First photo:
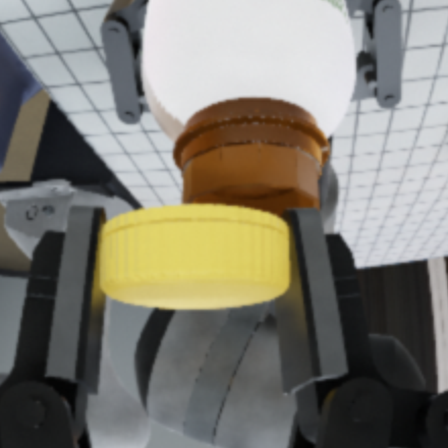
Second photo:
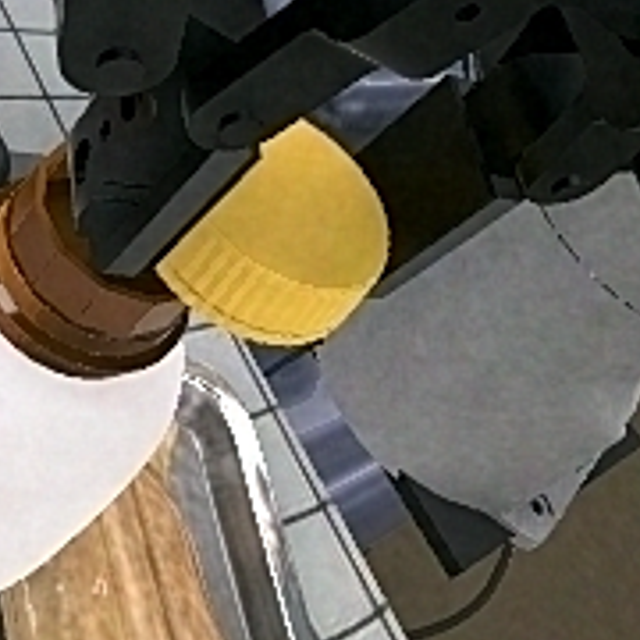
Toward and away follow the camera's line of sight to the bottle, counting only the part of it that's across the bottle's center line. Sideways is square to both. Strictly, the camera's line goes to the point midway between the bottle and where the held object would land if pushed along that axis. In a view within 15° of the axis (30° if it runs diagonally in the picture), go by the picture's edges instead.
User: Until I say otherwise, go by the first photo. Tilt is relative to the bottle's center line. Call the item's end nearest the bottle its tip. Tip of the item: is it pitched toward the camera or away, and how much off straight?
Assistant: Toward, 2°
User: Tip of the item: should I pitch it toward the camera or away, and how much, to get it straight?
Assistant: Away, 2°
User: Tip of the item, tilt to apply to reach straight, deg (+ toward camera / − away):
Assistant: -2°
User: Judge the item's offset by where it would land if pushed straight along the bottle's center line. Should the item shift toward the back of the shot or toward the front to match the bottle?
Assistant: Toward the back
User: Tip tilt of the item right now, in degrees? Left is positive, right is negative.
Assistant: +3°
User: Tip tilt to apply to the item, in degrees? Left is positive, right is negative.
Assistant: -3°
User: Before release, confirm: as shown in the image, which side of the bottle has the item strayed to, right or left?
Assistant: Left
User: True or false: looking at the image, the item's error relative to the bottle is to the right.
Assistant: False
